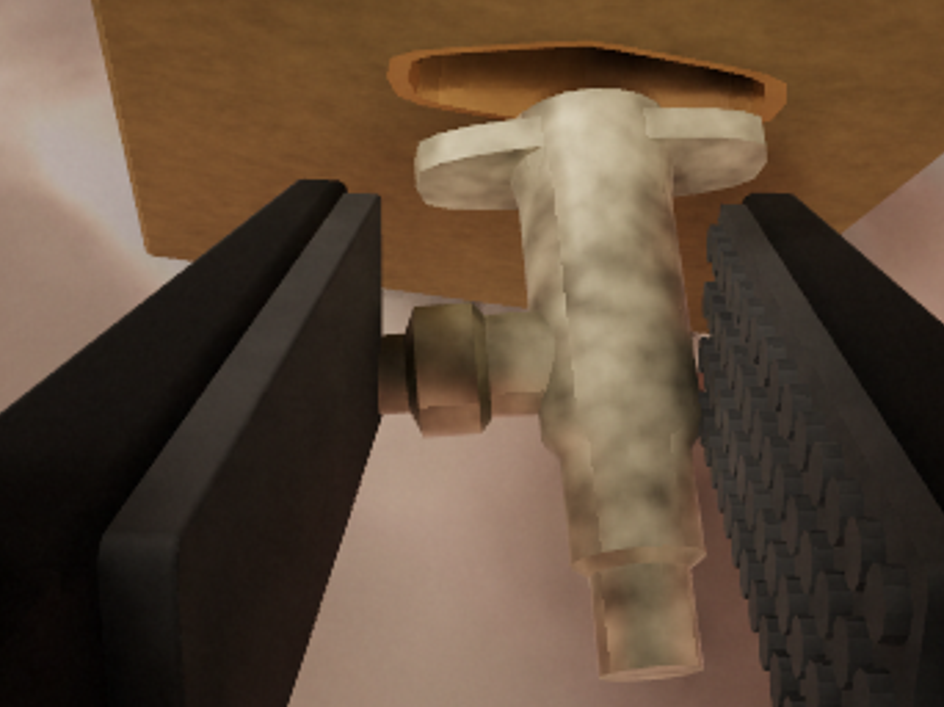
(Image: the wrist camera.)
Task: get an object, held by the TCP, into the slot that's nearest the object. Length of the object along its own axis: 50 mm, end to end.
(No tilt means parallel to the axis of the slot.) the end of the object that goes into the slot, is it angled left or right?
left

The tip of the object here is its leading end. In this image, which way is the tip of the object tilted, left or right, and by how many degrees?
Left, 9 degrees

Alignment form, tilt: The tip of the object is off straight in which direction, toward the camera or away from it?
The tip is off straight by 5° away from the camera.

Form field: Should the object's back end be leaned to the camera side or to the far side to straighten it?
The back end should be leaned 5° to the far side.
